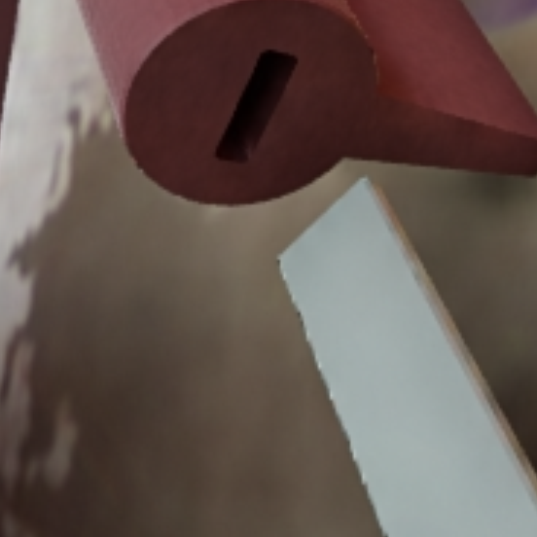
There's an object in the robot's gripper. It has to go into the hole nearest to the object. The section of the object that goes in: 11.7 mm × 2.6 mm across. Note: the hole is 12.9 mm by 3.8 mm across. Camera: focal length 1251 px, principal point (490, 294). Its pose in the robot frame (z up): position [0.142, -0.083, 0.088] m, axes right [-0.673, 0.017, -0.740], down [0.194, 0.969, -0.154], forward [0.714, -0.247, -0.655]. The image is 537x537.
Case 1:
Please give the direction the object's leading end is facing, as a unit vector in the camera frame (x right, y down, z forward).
[-0.34, -0.57, 0.75]
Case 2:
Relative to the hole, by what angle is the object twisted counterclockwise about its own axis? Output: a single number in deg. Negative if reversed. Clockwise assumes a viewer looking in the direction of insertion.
-24.3
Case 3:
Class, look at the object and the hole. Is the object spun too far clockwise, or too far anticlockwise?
clockwise
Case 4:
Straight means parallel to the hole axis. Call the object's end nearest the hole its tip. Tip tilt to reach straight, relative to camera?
11.3° toward the camera.
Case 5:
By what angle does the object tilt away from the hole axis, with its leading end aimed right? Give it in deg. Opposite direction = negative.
+0.3
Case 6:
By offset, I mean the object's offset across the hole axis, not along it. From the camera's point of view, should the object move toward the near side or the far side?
Toward the near side.
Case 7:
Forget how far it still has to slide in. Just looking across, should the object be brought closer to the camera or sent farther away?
closer
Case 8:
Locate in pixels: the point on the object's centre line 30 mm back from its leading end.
(425, 435)
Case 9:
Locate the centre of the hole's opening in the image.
(255, 108)
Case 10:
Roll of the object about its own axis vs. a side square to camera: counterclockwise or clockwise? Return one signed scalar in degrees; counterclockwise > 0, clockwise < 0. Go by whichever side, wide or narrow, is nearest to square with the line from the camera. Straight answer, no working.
+23.3
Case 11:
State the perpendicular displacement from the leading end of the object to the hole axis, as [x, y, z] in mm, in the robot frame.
[-2.8, -1.9, 6.2]
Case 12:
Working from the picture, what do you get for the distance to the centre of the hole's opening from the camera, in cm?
12.0 cm
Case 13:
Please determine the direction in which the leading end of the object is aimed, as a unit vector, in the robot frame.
[0.65, -0.75, -0.15]
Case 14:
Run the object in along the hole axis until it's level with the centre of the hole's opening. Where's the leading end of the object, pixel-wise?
(294, 150)
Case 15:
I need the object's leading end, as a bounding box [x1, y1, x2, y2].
[274, 172, 382, 271]
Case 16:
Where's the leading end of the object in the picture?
(328, 222)
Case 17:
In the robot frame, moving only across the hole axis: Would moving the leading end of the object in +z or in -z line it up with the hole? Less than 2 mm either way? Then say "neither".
+z
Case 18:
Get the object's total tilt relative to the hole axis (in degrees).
11.3°
